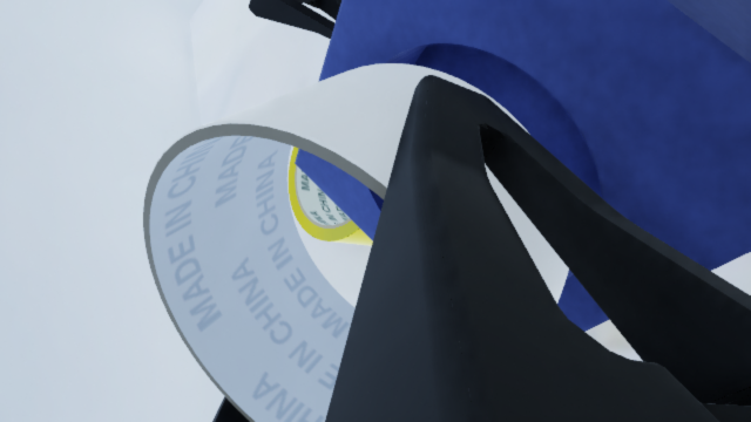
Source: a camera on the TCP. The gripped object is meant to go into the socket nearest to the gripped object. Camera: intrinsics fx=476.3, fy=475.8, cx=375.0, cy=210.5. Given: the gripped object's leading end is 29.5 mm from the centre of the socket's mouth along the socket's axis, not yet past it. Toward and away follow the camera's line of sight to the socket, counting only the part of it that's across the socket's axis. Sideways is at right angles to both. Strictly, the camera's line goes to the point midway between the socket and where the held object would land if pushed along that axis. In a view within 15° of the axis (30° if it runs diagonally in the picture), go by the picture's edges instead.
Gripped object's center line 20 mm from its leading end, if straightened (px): (352, 269)
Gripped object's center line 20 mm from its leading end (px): (364, 264)
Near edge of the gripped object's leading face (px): (519, 121)
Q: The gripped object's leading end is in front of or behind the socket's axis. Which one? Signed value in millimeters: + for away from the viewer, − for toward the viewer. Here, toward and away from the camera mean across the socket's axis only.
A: -5
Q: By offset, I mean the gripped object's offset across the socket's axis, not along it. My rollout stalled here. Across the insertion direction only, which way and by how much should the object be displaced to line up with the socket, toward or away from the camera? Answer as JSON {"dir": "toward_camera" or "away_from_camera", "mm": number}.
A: {"dir": "away_from_camera", "mm": 5}
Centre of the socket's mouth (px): (458, 182)
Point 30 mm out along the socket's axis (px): (397, 236)
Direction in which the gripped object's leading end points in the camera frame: [0.50, -0.43, 0.75]
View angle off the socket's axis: 44.9°
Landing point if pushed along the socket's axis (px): (465, 171)
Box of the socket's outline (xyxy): [356, 44, 600, 294]
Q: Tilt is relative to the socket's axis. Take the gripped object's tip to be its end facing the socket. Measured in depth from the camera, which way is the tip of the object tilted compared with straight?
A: Away from the camera
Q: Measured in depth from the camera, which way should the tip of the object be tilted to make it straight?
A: Toward the camera
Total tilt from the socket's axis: 13.8°
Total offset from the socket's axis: 5 mm
